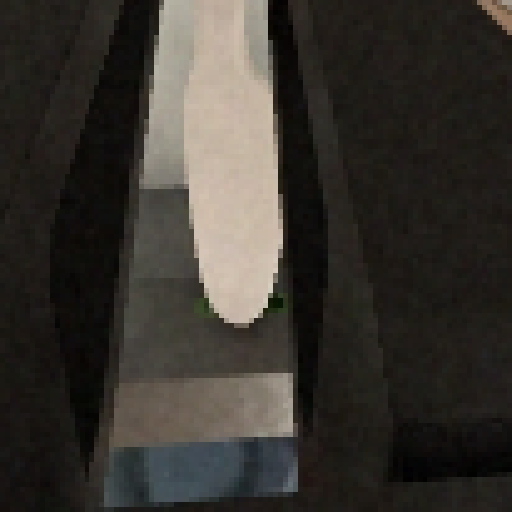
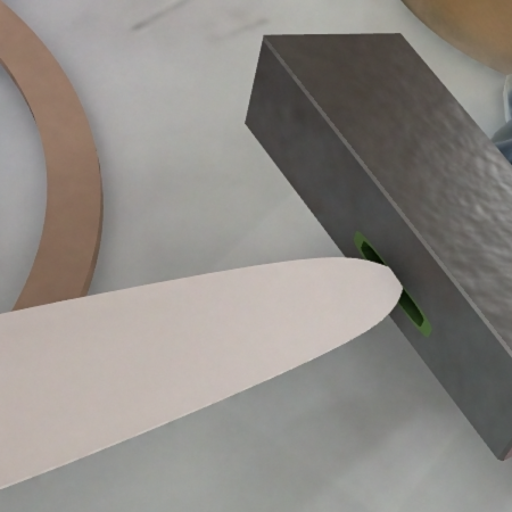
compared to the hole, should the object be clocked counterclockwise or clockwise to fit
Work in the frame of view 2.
counterclockwise
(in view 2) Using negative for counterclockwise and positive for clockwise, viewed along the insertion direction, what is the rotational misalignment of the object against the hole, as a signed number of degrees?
+8°
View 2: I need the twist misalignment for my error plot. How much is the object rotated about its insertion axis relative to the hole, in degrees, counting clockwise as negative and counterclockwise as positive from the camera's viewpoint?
-8°
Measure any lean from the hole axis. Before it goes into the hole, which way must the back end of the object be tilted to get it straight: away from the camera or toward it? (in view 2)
The back end must be tilted 2° away from the camera.
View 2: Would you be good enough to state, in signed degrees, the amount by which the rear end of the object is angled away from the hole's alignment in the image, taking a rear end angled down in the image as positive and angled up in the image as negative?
+2°
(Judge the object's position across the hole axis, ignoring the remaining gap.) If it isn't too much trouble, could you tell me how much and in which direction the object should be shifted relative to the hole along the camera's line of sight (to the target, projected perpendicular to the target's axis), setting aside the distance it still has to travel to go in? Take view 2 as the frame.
4 mm away from the camera
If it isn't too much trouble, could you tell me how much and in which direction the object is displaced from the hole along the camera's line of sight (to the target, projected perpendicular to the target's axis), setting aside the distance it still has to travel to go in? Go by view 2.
4 mm toward the camera
